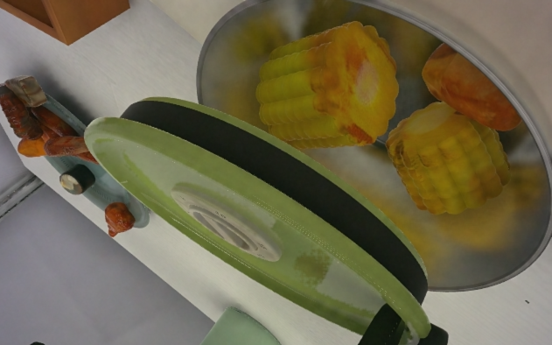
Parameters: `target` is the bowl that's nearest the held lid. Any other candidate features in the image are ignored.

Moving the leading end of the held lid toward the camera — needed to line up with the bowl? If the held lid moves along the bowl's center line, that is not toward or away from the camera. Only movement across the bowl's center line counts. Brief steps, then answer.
Leading end at (268, 209), bowl at (340, 171)
Gap along the axis ≈ 17.0 mm
Pushed straight in, it lands at (295, 175)
Its miss has a component of 30.2 px away from the camera
Scale that way ≈ 1.7 px/mm
Offset = 30.2 / 1.7 = 17.8 mm
Answer: Yes
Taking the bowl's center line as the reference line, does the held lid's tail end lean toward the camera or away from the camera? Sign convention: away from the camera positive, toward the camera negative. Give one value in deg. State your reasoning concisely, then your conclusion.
If it were straight, the held lid would be seen about 63° from end-on
It's seen about 75° from end-on
Its tail end leans 75 - 63 = 12° away from the camera, so its leading end points toward the camera
Answer: 12
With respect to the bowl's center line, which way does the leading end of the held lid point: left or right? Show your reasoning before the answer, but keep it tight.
Leading end at (268, 209)
10 mm back along its center line: (253, 234)
If it were straight, that would be at (251, 230)
The difference has a component of 3.6 px right
At about 3.1 px/mm, that's 3.6 / 3.1 = 1.2 mm
Its tail end leans asin(1.2 / 10) = 7° that way, so its leading end points left
Answer: Left
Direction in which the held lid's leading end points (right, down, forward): [0.51, -0.79, 0.33]
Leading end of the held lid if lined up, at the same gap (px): (313, 209)
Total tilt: 13°
